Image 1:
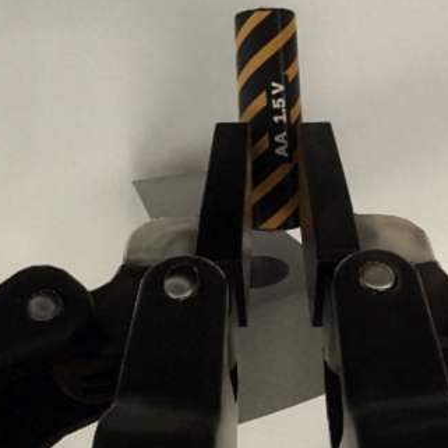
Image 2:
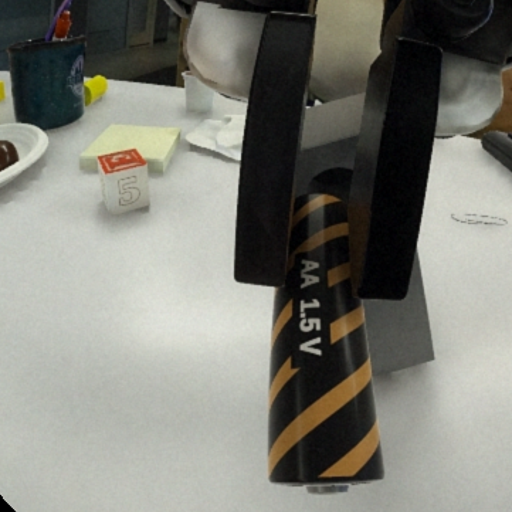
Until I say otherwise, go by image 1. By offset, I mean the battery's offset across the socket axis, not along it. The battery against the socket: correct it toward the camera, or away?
away

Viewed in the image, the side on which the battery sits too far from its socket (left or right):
Right

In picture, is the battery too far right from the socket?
Yes

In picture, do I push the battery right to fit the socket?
No

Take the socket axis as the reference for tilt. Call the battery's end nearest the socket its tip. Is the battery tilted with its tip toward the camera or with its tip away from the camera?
It's tilted 11° with its tip toward the camera.
